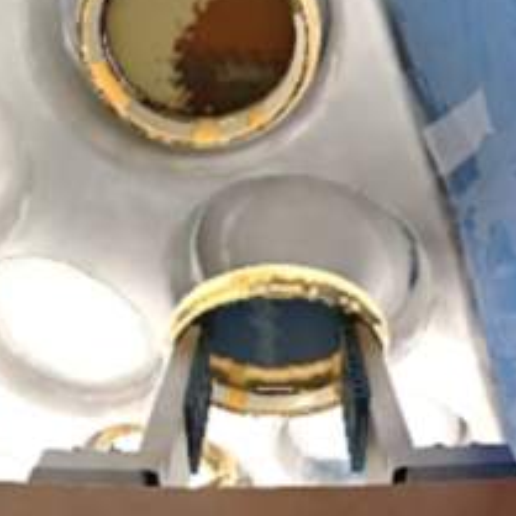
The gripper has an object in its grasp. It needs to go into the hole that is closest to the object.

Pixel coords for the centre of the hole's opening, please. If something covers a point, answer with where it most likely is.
(298, 295)
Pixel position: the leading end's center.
(277, 335)
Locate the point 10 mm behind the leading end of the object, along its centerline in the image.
(277, 361)
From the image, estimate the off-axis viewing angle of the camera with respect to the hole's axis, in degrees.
40
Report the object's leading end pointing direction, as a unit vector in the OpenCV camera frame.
[-0.02, -0.80, 0.60]
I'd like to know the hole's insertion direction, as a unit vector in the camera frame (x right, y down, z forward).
[0.11, -0.69, 0.72]
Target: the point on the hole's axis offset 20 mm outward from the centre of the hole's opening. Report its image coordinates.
(291, 338)
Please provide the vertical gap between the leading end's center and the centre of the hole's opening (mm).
13.2
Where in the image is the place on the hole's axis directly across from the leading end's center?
(294, 323)
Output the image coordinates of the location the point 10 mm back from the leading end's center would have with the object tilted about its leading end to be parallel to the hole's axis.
(272, 358)
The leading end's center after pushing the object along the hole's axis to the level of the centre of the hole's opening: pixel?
(282, 306)
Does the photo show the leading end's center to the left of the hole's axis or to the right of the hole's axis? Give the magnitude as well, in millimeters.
4.5 mm left
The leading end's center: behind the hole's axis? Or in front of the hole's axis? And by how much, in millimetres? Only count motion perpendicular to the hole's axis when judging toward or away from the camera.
6.1 mm behind
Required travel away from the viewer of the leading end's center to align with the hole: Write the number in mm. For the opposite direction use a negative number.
-6.1
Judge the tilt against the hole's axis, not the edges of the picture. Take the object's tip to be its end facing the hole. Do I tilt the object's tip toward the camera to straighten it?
No.
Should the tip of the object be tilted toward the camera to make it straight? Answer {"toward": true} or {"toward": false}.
{"toward": false}
